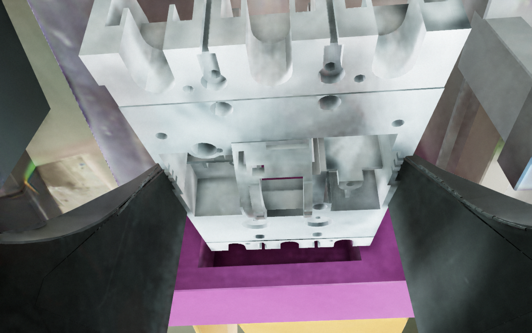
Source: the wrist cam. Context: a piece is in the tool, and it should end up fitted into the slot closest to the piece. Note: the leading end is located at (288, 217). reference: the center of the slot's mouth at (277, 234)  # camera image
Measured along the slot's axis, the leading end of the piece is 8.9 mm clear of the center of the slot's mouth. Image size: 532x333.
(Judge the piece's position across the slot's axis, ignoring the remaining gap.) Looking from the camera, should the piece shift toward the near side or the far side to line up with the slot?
Near side
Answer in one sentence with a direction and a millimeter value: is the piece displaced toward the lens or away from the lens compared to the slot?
It is displaced 2.9 mm away from the lens.
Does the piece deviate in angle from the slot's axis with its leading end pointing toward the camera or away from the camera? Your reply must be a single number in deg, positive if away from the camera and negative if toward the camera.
16
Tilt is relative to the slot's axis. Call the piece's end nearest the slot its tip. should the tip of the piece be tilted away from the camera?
no
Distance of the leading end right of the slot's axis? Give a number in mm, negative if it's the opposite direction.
6.0
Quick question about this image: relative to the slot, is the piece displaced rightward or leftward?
It's displaced rightward.
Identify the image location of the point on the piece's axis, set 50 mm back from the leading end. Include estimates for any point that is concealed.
(284, 170)
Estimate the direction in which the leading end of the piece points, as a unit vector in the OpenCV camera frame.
[0.08, 0.48, 0.88]
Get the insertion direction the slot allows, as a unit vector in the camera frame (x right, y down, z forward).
[0.08, 0.70, 0.71]
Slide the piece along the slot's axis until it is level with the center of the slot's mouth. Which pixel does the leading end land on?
(289, 228)
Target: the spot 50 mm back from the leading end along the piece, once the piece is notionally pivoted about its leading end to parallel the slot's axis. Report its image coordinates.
(283, 142)
